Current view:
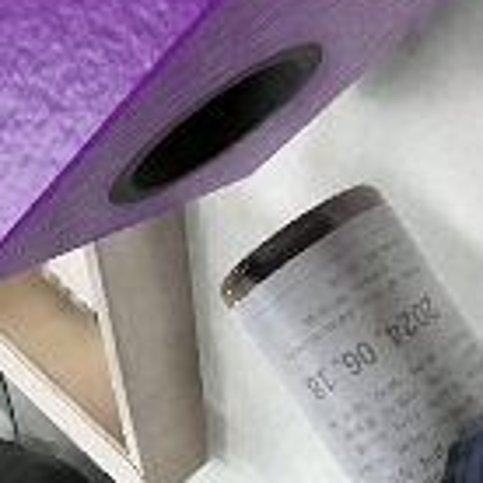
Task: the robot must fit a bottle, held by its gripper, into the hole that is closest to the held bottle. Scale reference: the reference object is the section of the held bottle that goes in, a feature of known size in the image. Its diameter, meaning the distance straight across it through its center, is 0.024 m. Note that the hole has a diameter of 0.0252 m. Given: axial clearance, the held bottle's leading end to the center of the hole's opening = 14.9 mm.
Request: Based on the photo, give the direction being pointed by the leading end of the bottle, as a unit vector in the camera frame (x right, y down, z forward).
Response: [-0.57, -0.82, -0.10]
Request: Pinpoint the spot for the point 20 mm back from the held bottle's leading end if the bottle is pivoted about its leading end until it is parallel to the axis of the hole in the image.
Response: (386, 365)
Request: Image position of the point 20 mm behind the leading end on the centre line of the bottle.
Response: (384, 366)
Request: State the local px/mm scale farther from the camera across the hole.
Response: 1.9
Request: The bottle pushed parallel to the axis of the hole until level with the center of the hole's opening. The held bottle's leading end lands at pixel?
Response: (220, 131)
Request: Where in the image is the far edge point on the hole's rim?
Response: (230, 145)
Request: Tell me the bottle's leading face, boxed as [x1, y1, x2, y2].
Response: [214, 177, 370, 288]
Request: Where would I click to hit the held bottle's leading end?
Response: (293, 233)
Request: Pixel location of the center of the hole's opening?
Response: (217, 127)
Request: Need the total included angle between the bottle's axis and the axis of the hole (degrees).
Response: 3
